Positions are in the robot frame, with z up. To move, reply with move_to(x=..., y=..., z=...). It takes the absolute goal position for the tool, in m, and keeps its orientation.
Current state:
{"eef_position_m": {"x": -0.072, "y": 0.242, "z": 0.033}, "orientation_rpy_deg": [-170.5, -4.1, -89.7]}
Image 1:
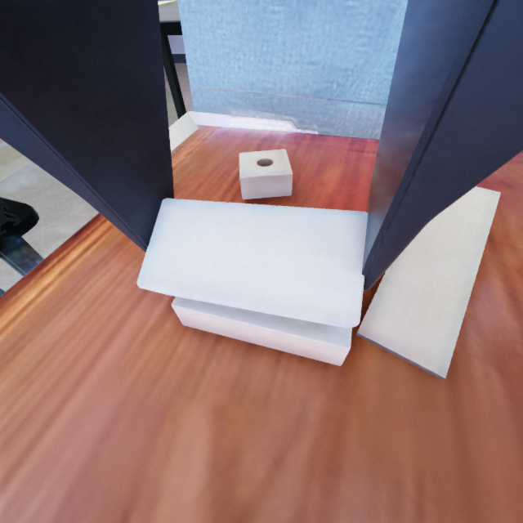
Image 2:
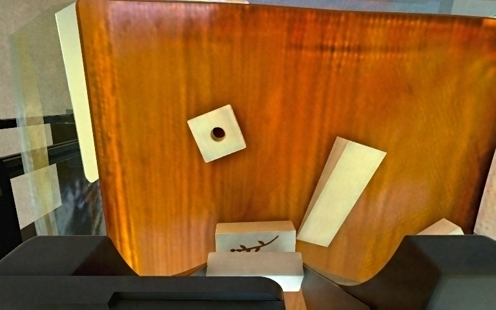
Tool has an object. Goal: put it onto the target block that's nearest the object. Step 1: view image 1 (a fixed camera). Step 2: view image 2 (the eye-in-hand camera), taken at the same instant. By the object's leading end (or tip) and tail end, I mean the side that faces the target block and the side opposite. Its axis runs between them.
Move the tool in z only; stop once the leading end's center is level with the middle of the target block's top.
move_to(x=-0.072, y=0.242, z=0.021)
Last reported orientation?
[-170.5, -4.1, -89.7]
